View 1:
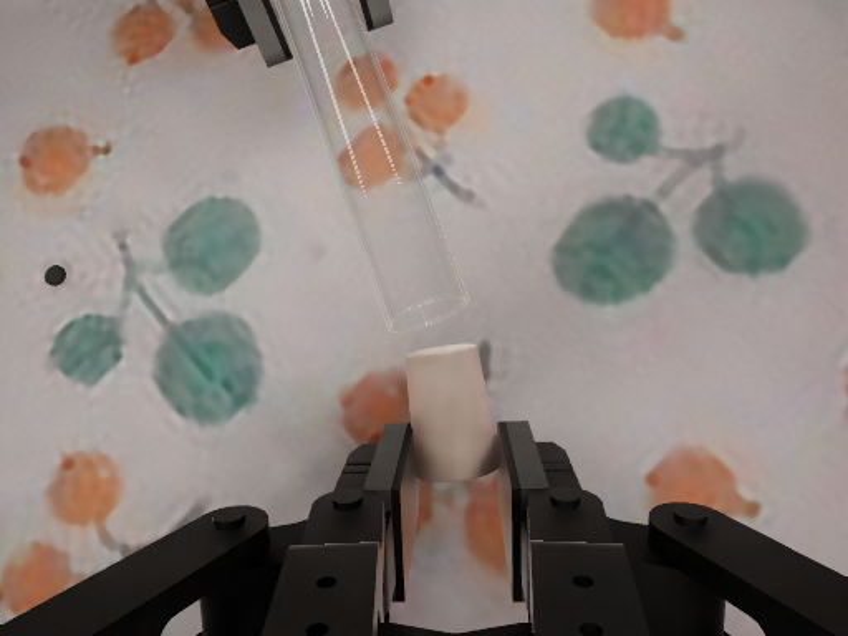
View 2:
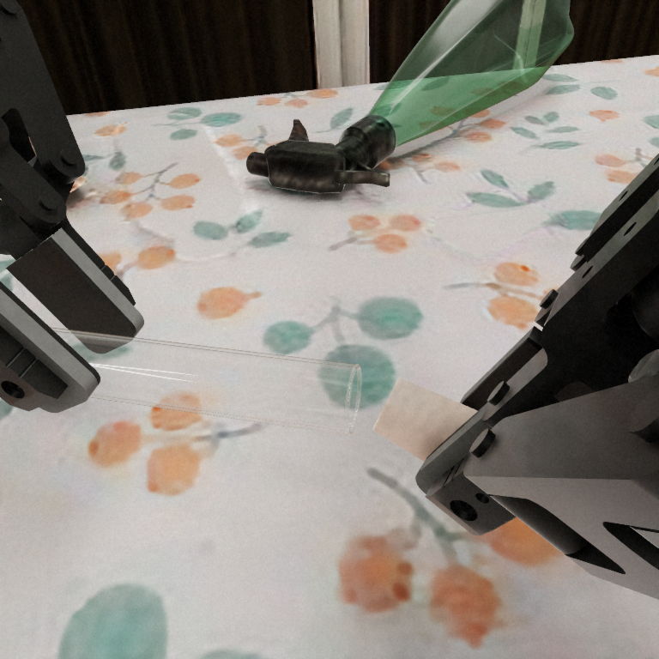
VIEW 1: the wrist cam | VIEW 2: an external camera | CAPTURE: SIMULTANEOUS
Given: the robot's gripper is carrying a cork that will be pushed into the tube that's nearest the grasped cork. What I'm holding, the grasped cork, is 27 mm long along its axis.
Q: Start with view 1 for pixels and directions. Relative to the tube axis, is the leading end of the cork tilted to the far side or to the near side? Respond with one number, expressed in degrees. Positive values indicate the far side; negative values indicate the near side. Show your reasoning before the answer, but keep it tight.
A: If it were straight, the cork would be seen about 79° from end-on
It's seen about 96° from end-on
Its tail end leans 96 - 79 = 17° to the far side, so its leading end points to the near side
So: -17

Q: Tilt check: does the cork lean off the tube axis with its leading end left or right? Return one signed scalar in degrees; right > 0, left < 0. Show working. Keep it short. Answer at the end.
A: Leading end at (440, 349)
20 mm back along its center line: (454, 438)
If it were straight, that would be at (472, 436)
The difference has a component of 18.0 px left
At about 4.62 px/mm, that's 18.0 / 4.62 = 3.9 mm
Its tail end leans asin(3.9 / 20) = 11° that way, so its leading end points right
So: 11
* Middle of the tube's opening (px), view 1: (428, 315)
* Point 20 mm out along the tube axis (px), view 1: (459, 399)
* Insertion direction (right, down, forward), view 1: [-0.33, -0.91, 0.24]
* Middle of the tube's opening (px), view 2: (355, 400)
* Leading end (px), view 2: (385, 403)
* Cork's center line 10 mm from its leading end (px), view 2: (419, 420)
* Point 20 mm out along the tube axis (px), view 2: (429, 410)
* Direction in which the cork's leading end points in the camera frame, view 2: [-0.88, -0.45, 0.15]
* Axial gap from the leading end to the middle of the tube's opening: 8.3 mm
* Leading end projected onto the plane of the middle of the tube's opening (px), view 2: (355, 399)
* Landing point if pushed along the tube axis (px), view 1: (428, 315)
